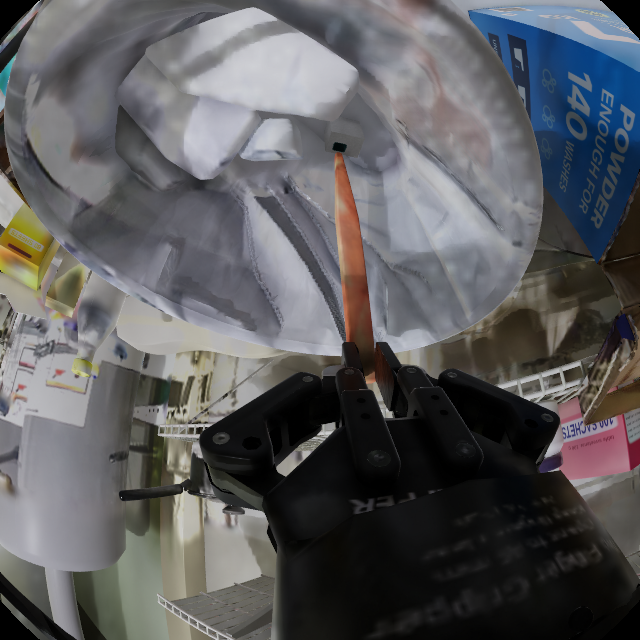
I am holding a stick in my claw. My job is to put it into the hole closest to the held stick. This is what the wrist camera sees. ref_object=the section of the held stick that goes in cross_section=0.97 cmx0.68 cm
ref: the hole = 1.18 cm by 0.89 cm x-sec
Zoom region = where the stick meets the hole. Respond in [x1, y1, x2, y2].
[290, 110, 390, 210]
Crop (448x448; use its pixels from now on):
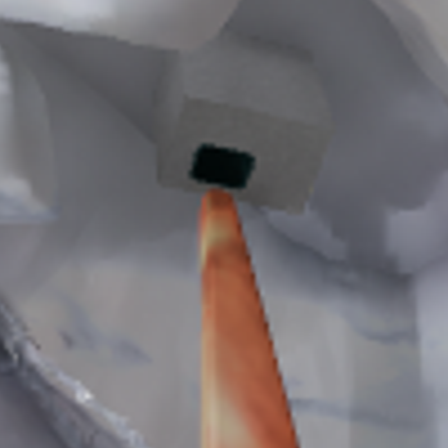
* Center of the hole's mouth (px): x=222, y=167
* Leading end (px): x=215, y=198
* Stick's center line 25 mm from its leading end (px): x=225, y=270
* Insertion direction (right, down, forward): [-0.02, -0.88, 0.48]
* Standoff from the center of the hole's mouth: 15.0 mm
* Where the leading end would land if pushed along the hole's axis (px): x=211, y=167
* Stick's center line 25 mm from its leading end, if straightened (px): x=223, y=258
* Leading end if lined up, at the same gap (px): x=226, y=198

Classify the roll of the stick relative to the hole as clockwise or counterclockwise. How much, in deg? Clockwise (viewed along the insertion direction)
Hard to tell from this view: somewhere between 11° clockwise and 18° counterclockwise. A closer look or another angle would help.

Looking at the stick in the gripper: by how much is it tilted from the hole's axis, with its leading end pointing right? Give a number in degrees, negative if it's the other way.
0

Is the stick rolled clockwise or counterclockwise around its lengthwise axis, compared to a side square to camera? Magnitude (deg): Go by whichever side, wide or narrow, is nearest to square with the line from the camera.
Unclear from this view: probably between 38° clockwise and 9° clockwise. I'd look again from closer, or from another side.

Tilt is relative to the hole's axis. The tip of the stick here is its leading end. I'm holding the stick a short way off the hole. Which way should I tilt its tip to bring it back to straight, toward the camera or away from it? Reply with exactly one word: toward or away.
away

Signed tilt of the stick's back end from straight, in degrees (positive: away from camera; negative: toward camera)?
+7°
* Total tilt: 7°
